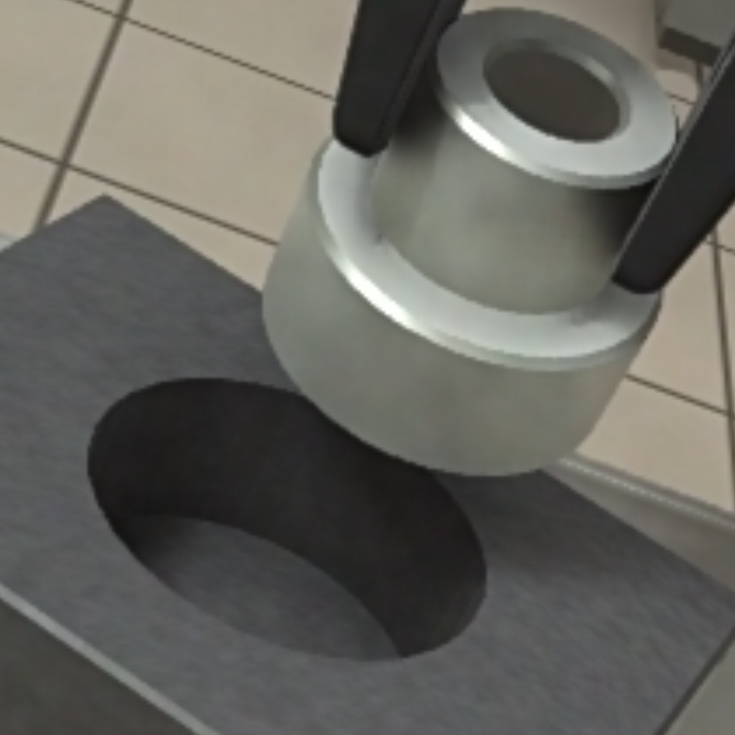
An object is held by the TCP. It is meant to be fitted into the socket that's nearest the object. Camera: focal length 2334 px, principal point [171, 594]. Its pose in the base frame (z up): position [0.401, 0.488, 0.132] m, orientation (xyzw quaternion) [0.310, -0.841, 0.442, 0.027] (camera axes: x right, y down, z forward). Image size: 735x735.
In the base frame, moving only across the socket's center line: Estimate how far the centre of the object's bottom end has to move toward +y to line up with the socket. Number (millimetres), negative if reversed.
13
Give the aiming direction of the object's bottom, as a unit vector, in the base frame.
[0.04, -0.18, -0.98]
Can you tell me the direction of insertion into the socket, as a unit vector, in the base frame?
[0.00, 0.00, -1.00]
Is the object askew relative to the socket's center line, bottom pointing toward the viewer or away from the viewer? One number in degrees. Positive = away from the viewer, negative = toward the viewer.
10
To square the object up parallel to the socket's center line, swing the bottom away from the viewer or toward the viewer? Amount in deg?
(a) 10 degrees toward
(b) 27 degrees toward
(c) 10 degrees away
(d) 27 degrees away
a
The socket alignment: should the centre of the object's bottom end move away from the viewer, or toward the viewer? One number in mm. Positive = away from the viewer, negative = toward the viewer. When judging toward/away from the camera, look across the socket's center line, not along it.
-13
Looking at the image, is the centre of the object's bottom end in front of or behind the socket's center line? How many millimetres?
behind, 13 mm
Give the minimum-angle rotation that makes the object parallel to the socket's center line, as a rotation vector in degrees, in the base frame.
[10, 2, 0]
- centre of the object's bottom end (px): [435, 339]
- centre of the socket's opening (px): [290, 511]
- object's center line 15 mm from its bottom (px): [502, 201]
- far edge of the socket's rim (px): [340, 410]
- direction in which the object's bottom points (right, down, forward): [-0.26, 0.62, 0.74]
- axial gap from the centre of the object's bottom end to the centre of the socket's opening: 13 mm
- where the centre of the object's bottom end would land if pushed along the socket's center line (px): [376, 458]
